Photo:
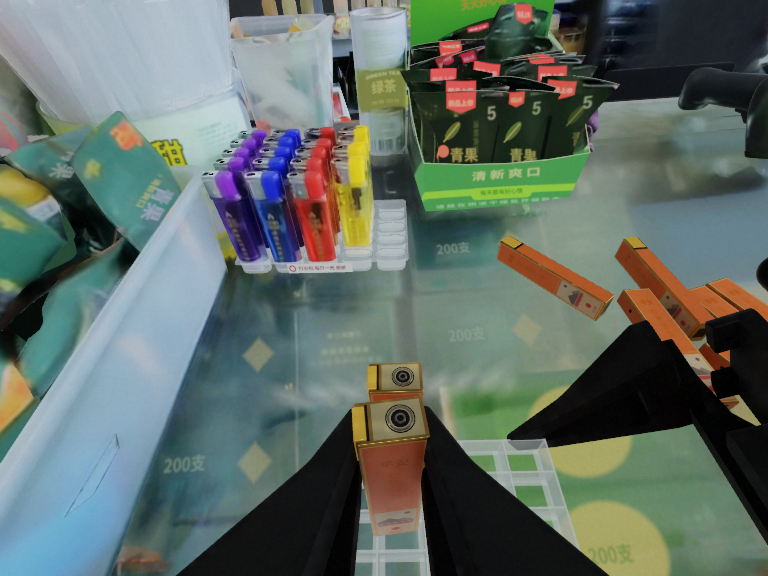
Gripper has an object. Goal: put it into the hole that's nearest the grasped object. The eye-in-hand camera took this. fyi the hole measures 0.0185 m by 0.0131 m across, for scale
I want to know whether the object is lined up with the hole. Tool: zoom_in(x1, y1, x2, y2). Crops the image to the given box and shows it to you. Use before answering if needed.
zoom_in(330, 440, 450, 560)
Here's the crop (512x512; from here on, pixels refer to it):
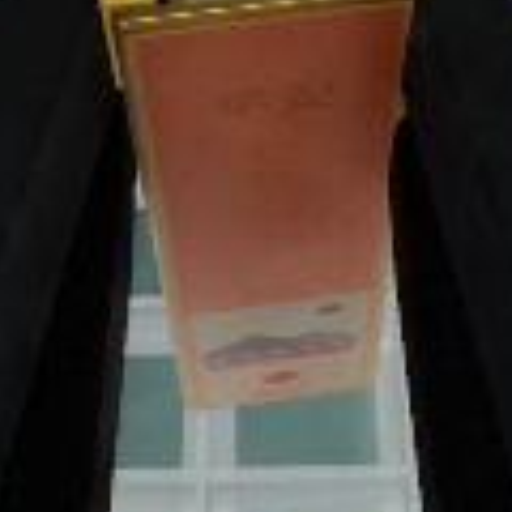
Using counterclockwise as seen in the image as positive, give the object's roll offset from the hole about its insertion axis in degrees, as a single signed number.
7
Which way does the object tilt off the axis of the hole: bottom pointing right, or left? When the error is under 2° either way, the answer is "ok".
ok
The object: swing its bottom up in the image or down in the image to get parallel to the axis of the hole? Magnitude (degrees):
1° up
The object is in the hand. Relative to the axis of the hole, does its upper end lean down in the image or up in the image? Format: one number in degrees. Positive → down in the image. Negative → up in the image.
-1
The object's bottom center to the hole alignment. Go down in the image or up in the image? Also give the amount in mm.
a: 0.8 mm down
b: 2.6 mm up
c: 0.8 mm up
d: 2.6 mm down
d
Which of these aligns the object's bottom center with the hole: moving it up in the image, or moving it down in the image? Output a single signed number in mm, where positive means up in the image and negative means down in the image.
-2.6
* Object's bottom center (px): (273, 330)
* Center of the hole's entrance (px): (304, 382)
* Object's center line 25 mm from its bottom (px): (270, 241)
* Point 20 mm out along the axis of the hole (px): (302, 325)
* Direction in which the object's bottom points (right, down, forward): [0.03, 0.72, 0.69]
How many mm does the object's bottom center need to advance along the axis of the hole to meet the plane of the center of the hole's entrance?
Unclear from nearly end-on: probably 1 to 19 mm. A side view would help.
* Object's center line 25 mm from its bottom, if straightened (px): (266, 248)
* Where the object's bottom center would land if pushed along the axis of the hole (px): (275, 350)
